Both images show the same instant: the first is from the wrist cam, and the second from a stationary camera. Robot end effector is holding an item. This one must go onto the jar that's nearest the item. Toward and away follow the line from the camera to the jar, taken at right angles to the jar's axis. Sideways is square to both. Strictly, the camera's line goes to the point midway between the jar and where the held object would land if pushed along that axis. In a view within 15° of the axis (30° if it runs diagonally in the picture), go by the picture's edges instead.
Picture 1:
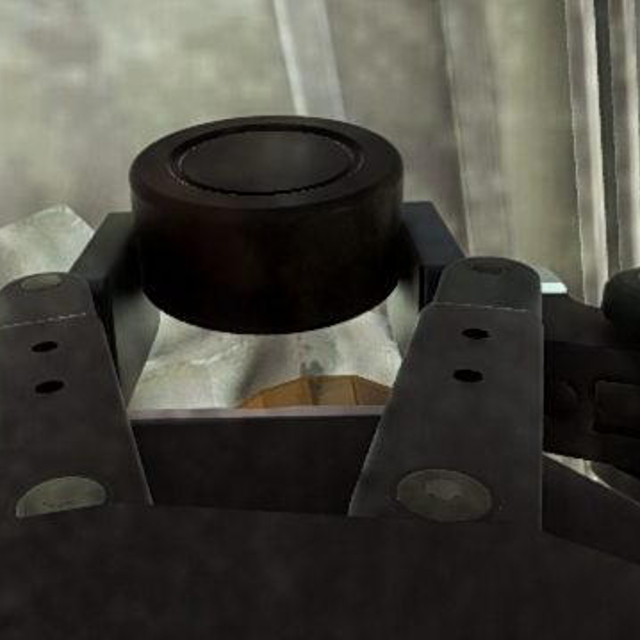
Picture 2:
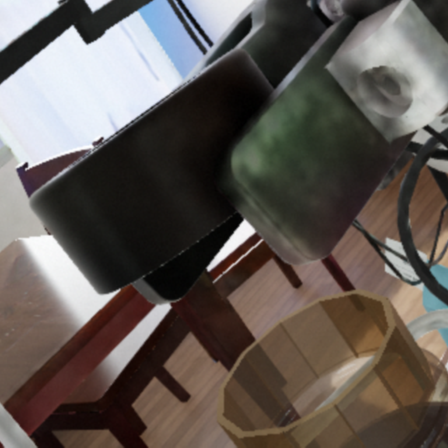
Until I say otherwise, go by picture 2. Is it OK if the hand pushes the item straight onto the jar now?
Not yet. Tilt the item's upper end 3° to the right and 10° toward the viewer, pivoting on its bottom. Then slide it straight on.
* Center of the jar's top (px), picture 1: (308, 431)
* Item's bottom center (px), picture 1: (269, 266)
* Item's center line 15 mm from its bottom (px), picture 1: (267, 183)
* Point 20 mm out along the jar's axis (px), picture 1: (287, 338)
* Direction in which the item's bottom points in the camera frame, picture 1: [0.04, 0.88, 0.48]
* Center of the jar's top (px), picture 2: (303, 357)
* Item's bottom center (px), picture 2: (204, 212)
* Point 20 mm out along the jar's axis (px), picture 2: (247, 276)
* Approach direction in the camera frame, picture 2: [0.49, 0.79, 0.37]
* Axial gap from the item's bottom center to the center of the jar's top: 34.3 mm
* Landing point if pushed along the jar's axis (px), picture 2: (304, 357)
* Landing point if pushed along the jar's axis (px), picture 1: (308, 431)
